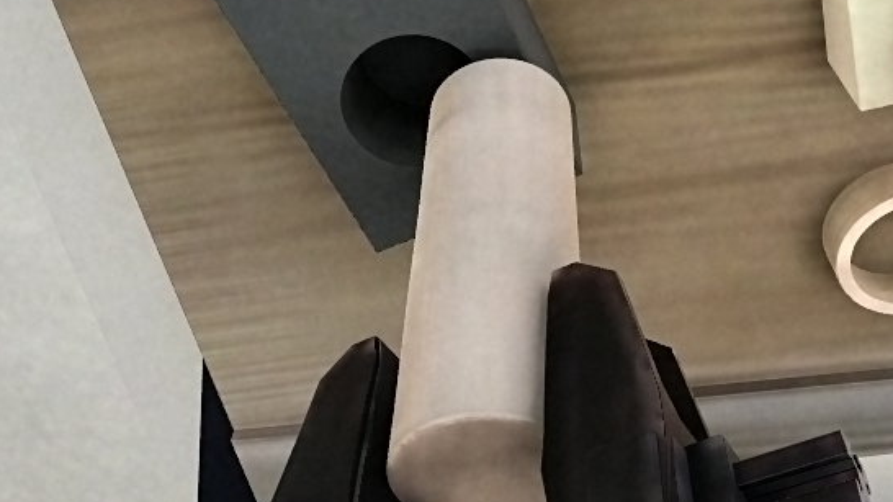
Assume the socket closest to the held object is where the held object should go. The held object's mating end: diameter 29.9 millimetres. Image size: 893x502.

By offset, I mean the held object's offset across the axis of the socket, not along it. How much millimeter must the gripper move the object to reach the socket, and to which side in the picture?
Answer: 18 mm to the left

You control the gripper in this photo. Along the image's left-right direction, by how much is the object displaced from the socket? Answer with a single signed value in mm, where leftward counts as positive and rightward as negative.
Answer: -18 mm

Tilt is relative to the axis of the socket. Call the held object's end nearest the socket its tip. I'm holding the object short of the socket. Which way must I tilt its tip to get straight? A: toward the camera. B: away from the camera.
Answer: B

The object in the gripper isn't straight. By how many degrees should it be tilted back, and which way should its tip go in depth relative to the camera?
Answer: 9°, tip away from the camera

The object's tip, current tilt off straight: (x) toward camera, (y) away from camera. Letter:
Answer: x
